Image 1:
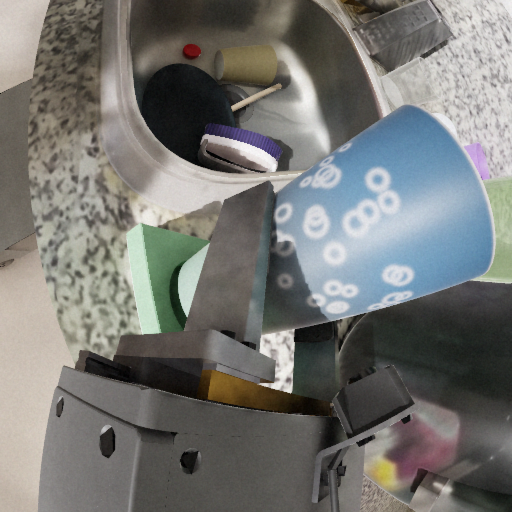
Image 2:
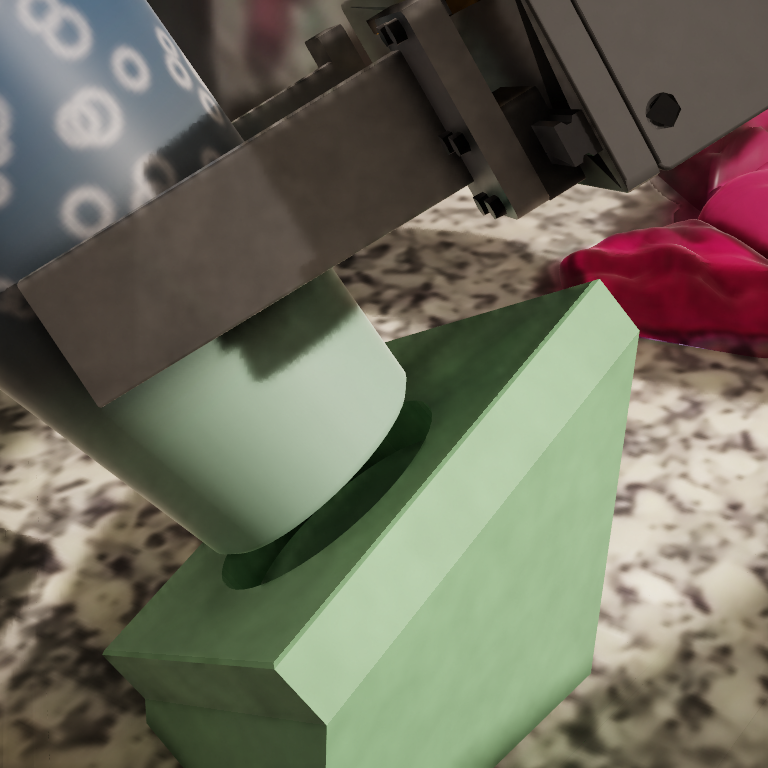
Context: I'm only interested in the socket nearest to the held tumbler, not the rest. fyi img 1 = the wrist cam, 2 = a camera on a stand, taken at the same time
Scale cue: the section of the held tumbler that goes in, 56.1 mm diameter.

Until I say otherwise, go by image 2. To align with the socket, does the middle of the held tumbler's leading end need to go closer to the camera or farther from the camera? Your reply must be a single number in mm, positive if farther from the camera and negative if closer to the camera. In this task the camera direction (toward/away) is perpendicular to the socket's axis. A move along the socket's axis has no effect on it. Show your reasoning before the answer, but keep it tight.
Image 2: leading end at (313, 463), socket at (325, 491)
Image 1: leading end at (208, 299), socket at (203, 301)
Let g be the gap along the axis, d the offset away from image 2's camera, and s the offset to the right in image 2
s ≈ 2.0 mm
In image 2 it looks 5.9 mm out along the axis: 0.96 g + 0.29 d = 5.9
In image 1 it looks 0.1 mm across the axis (down is positive): 0.58 d + 0.82 s = 0.1
Solving: g = 6.9 mm, d = -2.7 mm
Answer: 2.7
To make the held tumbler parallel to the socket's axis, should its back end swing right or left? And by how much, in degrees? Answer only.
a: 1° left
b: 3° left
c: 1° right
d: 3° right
d
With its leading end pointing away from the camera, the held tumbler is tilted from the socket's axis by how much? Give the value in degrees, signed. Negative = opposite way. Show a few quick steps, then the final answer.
If it were straight, the held tumbler would be seen about 74° from end-on
It's seen about 74° from end-on
Its back end leans 74 - 74 = 0°
Answer: 0
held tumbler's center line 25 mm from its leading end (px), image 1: (241, 285)
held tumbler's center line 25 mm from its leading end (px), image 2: (232, 379)
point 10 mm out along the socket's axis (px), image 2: (295, 457)
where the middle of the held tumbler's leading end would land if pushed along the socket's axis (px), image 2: (335, 488)
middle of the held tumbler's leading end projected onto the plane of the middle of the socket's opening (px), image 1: (200, 302)
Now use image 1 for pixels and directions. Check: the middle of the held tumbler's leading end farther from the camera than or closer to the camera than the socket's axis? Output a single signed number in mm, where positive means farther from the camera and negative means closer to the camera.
-3.5
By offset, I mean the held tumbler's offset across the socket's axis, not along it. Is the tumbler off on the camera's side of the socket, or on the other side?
the camera's side
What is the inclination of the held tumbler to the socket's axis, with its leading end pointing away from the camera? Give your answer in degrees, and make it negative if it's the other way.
-1
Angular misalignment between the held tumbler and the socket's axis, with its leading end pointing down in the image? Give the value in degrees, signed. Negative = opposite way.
2
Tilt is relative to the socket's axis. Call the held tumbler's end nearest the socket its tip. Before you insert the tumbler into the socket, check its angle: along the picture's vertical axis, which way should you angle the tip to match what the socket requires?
Up
